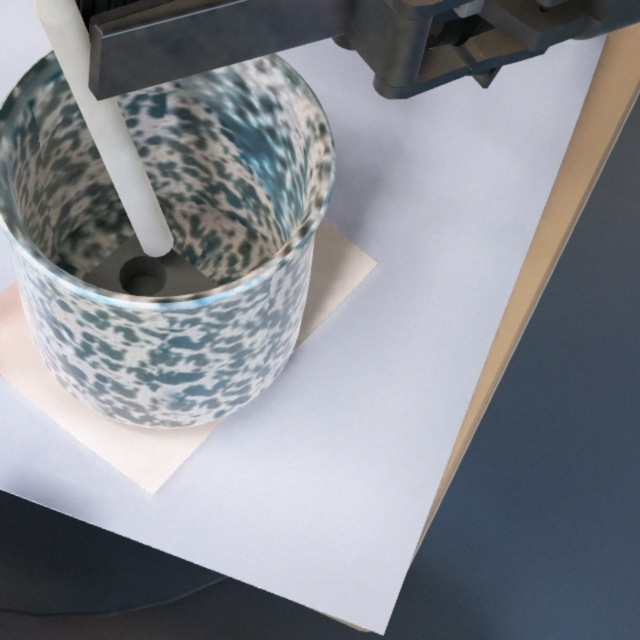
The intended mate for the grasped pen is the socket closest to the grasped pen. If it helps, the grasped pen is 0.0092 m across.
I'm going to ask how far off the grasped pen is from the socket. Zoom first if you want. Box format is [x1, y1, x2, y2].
[70, 180, 260, 370]
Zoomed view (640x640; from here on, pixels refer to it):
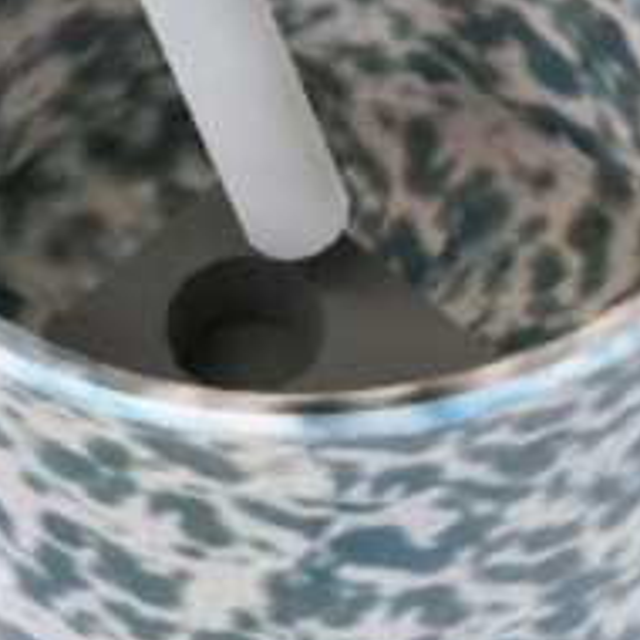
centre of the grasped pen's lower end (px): (300, 223)
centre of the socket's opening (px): (246, 324)
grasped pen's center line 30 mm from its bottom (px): (221, 40)
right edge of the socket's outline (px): (328, 321)
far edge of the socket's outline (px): (243, 254)
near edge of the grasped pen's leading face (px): (302, 267)
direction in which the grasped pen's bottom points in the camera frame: [0.13, 0.45, 0.89]
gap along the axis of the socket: 5 mm
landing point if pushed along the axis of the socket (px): (301, 254)
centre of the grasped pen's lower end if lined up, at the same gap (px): (244, 293)
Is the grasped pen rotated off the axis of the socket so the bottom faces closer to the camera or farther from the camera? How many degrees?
farther, 1°
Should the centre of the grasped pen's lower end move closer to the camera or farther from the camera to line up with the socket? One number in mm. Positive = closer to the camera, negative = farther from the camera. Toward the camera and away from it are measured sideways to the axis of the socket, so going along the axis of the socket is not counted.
7
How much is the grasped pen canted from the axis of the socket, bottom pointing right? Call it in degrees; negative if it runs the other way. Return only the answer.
11
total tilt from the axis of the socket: 11°
